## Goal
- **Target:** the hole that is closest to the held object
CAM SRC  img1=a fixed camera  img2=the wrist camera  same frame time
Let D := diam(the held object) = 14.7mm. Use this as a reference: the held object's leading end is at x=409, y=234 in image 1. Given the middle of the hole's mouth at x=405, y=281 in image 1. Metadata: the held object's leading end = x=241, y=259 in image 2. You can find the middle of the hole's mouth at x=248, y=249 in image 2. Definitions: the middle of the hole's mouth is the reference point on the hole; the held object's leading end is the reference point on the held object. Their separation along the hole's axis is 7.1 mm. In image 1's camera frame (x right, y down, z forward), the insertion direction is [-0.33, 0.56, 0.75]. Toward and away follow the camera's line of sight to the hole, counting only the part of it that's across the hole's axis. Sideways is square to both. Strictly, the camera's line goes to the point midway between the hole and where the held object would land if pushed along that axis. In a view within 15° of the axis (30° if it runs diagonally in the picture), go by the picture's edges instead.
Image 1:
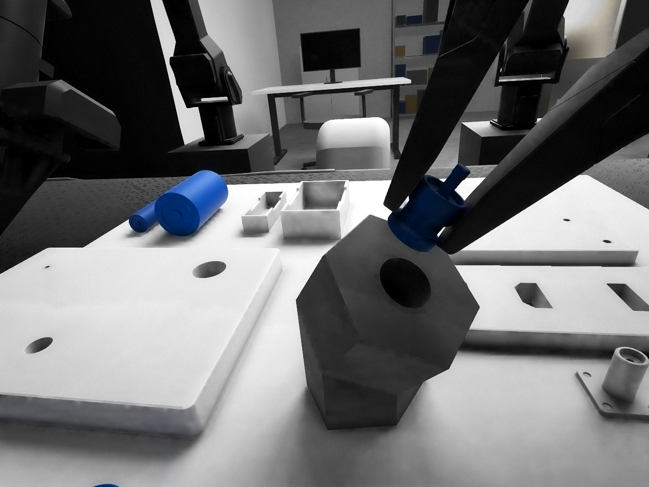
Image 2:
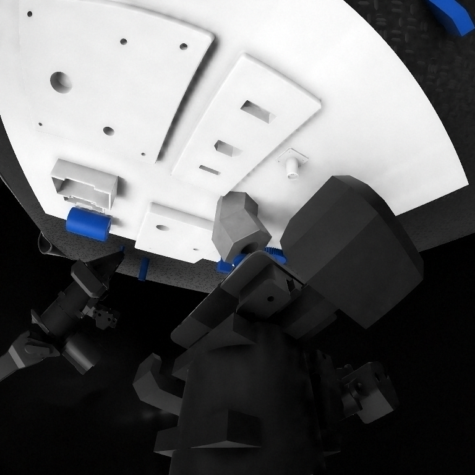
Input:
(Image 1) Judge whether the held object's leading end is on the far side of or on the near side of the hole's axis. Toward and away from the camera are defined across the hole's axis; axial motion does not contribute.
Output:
far side
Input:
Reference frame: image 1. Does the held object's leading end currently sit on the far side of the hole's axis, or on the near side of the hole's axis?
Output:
far side
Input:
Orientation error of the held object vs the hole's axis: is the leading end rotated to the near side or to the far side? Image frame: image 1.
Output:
near side
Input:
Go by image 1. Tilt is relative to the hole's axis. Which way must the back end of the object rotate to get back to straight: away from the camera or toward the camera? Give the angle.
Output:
Toward the camera, 17°
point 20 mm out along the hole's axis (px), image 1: x=449, y=239
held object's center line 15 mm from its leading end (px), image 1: x=444, y=191
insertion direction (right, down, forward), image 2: [-0.46, -0.71, 0.53]
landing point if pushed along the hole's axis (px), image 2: x=237, y=253
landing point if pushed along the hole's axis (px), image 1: x=396, y=248
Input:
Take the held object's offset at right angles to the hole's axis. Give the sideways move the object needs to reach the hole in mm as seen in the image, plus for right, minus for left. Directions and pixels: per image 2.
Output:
+10 mm
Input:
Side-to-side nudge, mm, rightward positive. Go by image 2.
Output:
10 mm
